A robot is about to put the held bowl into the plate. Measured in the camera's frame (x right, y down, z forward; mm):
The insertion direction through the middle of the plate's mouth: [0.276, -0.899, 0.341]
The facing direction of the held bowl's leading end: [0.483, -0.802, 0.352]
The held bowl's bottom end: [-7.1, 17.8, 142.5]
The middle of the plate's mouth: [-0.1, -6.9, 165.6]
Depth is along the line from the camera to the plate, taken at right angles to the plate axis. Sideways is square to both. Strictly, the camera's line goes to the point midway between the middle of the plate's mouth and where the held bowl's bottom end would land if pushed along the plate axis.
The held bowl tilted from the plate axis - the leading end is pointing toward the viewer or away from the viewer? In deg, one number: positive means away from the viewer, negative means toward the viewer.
1
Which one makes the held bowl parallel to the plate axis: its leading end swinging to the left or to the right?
left
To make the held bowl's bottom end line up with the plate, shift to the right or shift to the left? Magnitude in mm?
0.4 mm left
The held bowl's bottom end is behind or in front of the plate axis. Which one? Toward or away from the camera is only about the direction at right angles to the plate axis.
in front
